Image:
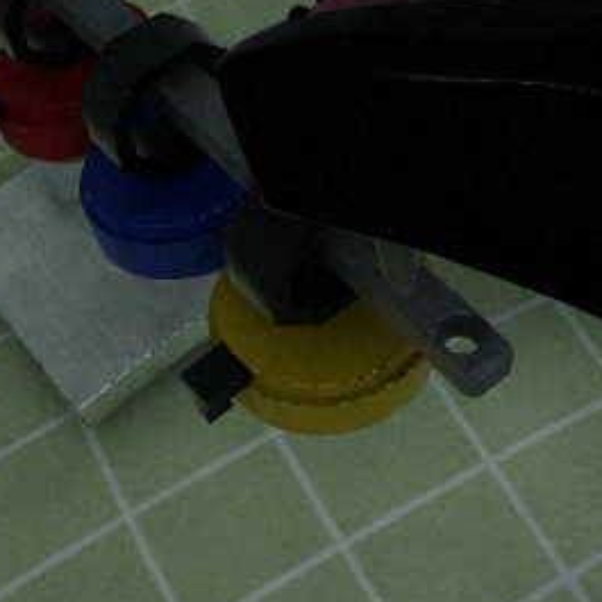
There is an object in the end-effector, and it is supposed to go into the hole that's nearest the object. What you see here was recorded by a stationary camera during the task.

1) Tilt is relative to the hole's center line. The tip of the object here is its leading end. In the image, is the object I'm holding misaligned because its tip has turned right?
Yes

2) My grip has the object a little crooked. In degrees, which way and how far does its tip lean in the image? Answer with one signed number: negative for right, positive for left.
-7.2°

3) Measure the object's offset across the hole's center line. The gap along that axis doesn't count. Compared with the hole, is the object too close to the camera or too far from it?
Too far

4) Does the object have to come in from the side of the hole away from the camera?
Yes

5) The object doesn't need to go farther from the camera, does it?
No, it doesn't.

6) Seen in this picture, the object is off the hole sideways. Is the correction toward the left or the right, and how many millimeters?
Toward the right, 8.9 mm

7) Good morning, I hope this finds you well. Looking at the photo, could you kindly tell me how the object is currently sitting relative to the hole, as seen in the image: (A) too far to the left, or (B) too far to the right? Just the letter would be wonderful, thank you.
A
